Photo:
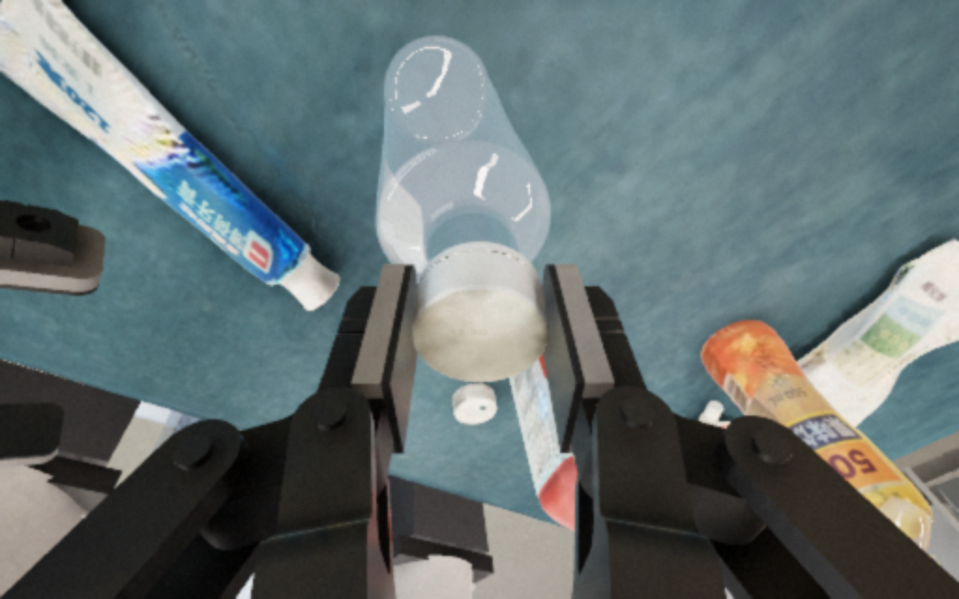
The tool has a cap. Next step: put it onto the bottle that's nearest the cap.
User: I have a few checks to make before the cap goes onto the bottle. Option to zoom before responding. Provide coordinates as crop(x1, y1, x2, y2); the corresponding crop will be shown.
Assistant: crop(380, 160, 580, 360)
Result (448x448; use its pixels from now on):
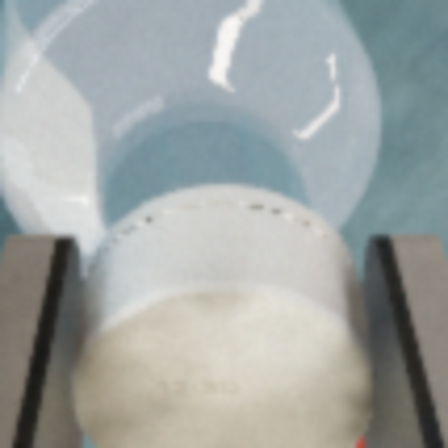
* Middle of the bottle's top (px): [213, 267]
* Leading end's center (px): [222, 297]
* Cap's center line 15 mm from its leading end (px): [223, 390]
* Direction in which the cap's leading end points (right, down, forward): [-0.01, -0.66, 0.75]
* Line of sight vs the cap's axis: 40°
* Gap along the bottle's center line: 5.9 mm
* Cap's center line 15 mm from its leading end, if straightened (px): [239, 388]
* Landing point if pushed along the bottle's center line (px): [216, 266]
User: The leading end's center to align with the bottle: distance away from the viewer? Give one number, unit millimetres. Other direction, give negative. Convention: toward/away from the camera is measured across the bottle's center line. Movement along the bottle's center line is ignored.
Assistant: +0.1
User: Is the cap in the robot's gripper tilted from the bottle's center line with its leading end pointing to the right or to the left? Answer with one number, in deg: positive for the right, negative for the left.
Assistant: +7
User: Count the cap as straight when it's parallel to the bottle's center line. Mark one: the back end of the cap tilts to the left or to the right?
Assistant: left
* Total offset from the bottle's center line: 0.3 mm
